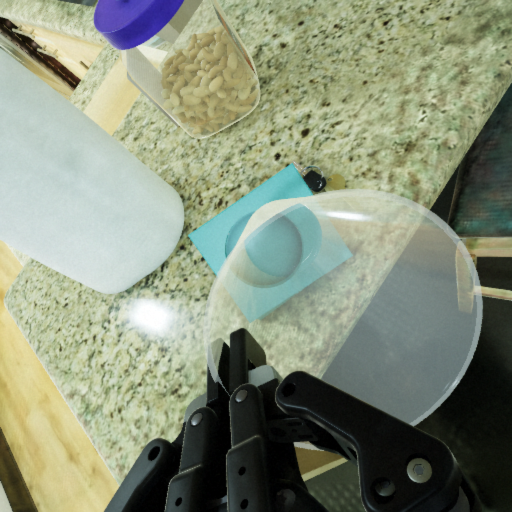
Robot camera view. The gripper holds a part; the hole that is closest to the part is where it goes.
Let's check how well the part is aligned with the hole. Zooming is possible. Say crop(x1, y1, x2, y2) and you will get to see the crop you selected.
crop(140, 160, 410, 430)
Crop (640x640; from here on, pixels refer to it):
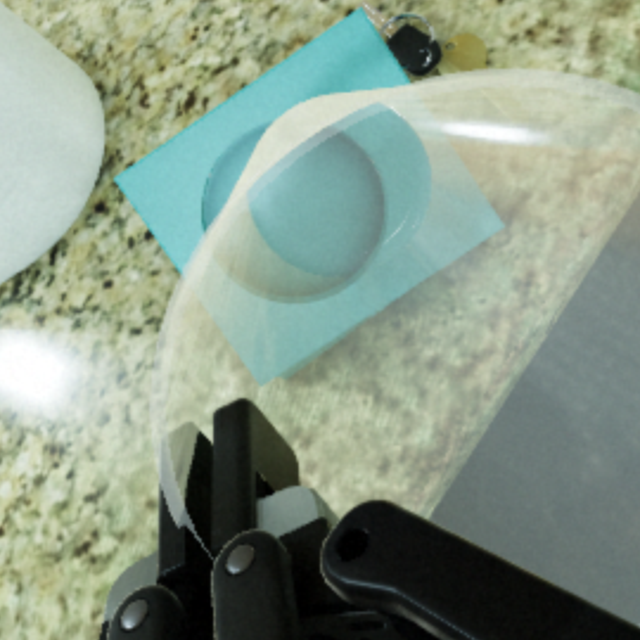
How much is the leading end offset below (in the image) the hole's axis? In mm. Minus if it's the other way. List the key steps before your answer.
Leading end at (338, 185), hole at (294, 212)
Gap along the axis ≈ 4.4 mm
Pushed straight in, it lands at (337, 184)
Its miss has a component of 28.6 px up in the image
Scale that way ≈ 2.66 px/mm
Offset = 28.6 / 2.66 = 10.8 mm
So: -10.8
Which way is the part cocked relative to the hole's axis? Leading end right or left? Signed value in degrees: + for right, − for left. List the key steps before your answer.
Leading end at (338, 185)
50 mm back along its center line: (359, 216)
If it were straight, that would be at (347, 200)
The difference has a component of 12.2 px right
At about 3.2 px/mm, that's 12.2 / 3.2 = 3.8 mm
Its rear end leans asin(3.8 / 50) = 4° that way, so its leading end points left
So: -4
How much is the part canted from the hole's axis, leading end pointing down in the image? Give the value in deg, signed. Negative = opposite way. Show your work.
Leading end at (338, 185)
50 mm back along its center line: (359, 216)
If it were straight, that would be at (347, 200)
The difference has a component of 16.0 px down in the image
At about 3.17 px/mm, that's 16.0 / 3.17 = 5.0 mm
Its rear end leans asin(5.0 / 50) = 6° that way, so its leading end points up in the image
So: -6
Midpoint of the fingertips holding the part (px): (229, 445)
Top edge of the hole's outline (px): (294, 118)
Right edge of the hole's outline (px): (388, 212)
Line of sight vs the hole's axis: 7 deg
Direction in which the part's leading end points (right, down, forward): [-0.06, -0.24, 0.97]
